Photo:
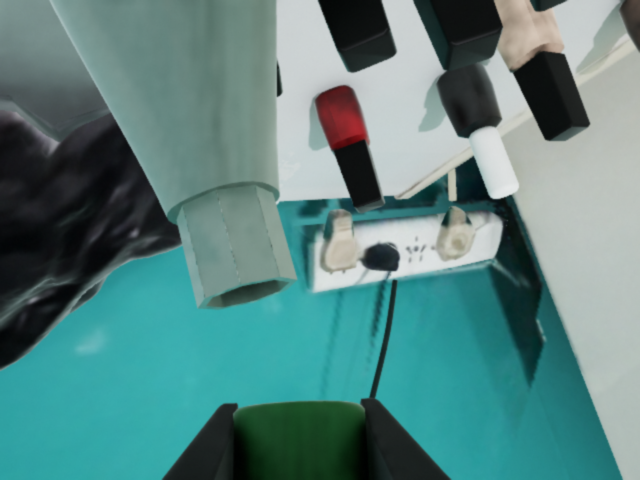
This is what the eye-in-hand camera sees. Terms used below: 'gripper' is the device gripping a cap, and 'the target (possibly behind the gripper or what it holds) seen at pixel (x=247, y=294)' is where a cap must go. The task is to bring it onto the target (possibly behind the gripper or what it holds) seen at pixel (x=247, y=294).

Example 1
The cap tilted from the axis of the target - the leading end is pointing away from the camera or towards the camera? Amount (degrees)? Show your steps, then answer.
Leading end at (298, 406)
10 mm back along its center line: (300, 468)
If it were straight, that would be at (314, 465)
The difference has a component of 0.3 px towards the camera
At about 0.48 px/mm, that's 0.3 / 0.48 = 0.6 mm
Its back end leans asin(0.6 / 10) = 3° that way, so its leading end points away from the camera
Answer: away, 3°
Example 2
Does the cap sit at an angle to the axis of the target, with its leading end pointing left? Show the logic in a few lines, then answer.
Leading end at (298, 406)
10 mm back along its center line: (300, 468)
If it were straight, that would be at (314, 465)
The difference has a component of 14.3 px left
At about 6.02 px/mm, that's 14.3 / 6.02 = 2.4 mm
Its back end leans asin(2.4 / 10) = 14° that way, so its leading end points right
Answer: no
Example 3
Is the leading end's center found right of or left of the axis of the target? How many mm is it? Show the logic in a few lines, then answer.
Leading end at (298, 406), target at (247, 294)
Gap along the axis ≈ 20.7 mm
Pushed straight on, it lands at (268, 292)
Its miss has a component of 20.2 px right
Scale that way ≈ 5.66 px/mm
Offset = 20.2 / 5.66 = 3.6 mm
Answer: right, 3.6 mm
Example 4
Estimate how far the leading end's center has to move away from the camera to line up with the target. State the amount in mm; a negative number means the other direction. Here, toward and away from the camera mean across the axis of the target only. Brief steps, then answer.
Leading end at (298, 406), target at (247, 294)
Gap along the axis ≈ 20.7 mm
Pushed straight on, it lands at (268, 292)
Its miss has a component of 3.2 px away from the camera
Scale that way ≈ 1.12 px/mm
Offset = 3.2 / 1.12 = 2.9 mm
Answer: -2.9
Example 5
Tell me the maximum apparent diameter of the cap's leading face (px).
133 px
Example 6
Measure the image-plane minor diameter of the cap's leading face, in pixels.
12 px
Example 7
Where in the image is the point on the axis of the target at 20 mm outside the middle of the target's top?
(277, 407)
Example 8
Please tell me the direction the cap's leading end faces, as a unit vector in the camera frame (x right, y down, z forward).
[-0.04, -0.94, 0.34]
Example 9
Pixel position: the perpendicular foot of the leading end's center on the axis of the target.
(278, 412)
